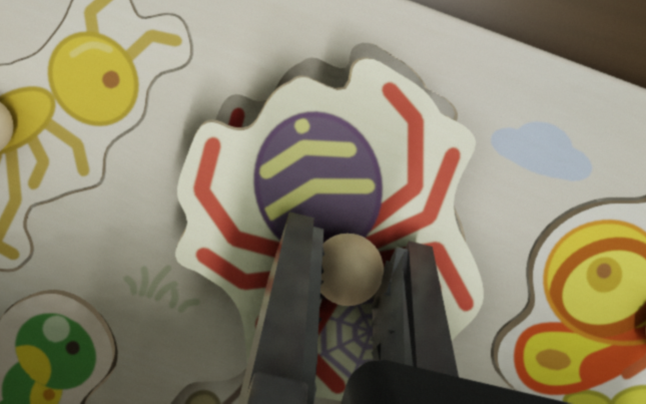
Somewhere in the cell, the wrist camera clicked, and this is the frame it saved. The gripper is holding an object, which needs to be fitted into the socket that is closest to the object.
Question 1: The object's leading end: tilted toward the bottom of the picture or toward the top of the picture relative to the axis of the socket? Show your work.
Leading end at (337,229)
10 mm back along its center line: (343,245)
If it were straight, that would be at (342,242)
The difference has a component of 2.9 px toward the bottom of the picture
At about 5.57 px/mm, that's 2.9 / 5.57 = 0.5 mm
Its rear end leans asin(0.5 / 10) = 3° that way, so its leading end points toward the top of the picture
So: Up
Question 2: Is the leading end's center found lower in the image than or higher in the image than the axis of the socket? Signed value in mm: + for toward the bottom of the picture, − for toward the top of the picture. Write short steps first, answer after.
Leading end at (337,229), socket at (342,192)
Gap along the axis ≈ 29.8 mm
Pushed straight in, it lands at (325,200)
Its miss has a component of 7.5 px toward the bottom of the picture
Scale that way ≈ 4.45 px/mm
Offset = 7.5 / 4.45 = 1.7 mm
So: 1.7
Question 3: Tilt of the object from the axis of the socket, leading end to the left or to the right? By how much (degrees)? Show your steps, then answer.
Leading end at (337,229)
10 mm back along its center line: (343,245)
If it were straight, that would be at (342,242)
The difference has a component of 0.7 px to the right
At about 5.61 px/mm, that's 0.7 / 5.61 = 0.1 mm
Its rear end leans asin(0.1 / 10) = 1° that way, so its leading end points to the left
So: Left, 1°
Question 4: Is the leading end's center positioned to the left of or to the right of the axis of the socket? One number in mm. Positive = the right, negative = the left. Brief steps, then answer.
Leading end at (337,229), socket at (342,192)
Gap along the axis ≈ 29.8 mm
Pushed straight in, it lands at (325,200)
Its miss has a component of 17.3 px to the left
Scale that way ≈ 4.47 px/mm
Offset = 17.3 / 4.47 = 3.9 mm
So: -3.9
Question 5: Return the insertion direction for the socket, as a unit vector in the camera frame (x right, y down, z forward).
[-0.05, -0.06, 1.00]
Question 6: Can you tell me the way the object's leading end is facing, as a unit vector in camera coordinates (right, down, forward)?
[-0.06, -0.11, 0.99]
